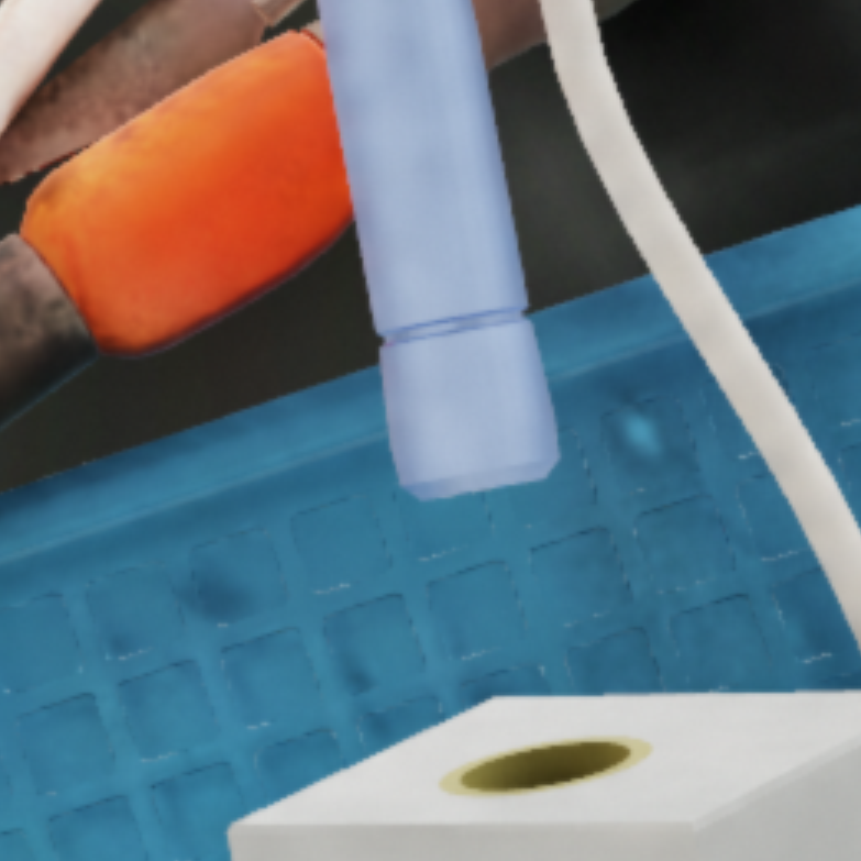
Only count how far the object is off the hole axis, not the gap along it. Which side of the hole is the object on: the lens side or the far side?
the lens side
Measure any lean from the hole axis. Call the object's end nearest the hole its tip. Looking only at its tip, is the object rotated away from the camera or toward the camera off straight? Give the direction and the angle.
Toward the camera, 11°
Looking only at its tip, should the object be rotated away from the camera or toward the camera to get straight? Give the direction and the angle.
Away from the camera, 11°
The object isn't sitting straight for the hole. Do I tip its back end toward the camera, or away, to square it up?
Toward
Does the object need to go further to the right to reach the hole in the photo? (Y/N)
Y
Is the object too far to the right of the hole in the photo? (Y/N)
N
